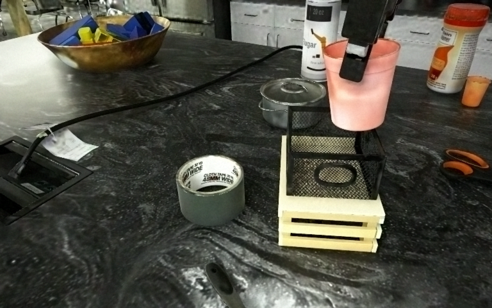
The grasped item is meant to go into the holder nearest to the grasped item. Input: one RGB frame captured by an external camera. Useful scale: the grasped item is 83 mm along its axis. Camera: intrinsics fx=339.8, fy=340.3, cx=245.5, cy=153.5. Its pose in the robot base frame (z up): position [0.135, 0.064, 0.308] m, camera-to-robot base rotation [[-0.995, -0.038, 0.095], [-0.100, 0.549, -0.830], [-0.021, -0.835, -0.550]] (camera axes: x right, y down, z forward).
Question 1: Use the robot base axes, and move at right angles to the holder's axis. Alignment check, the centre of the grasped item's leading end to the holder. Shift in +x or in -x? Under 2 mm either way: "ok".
+x

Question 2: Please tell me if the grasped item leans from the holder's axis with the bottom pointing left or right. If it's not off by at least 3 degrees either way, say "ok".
Right

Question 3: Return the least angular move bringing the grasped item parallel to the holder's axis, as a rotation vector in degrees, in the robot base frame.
[-1, -6, 0]

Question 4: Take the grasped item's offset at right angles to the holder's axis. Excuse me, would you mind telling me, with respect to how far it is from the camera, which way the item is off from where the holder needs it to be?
Too far from the camera

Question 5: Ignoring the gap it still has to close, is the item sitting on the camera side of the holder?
No

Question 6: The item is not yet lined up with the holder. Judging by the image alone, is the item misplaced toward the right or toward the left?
Toward the right

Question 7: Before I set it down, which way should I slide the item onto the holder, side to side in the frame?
Left

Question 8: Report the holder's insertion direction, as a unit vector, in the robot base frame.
[0.00, 0.00, -1.00]

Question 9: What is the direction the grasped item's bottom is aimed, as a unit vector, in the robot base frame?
[-0.11, 0.02, -0.99]
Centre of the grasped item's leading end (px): (357, 120)
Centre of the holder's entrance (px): (331, 127)
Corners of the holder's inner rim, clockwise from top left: (289, 106), (364, 107), (385, 155), (290, 151)
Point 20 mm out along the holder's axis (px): (333, 111)
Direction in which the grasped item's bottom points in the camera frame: [0.13, 0.84, 0.52]
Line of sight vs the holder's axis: 61.7 degrees
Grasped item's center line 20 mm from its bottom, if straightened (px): (360, 104)
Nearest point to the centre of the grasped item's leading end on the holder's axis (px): (331, 122)
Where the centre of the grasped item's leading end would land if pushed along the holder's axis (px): (356, 124)
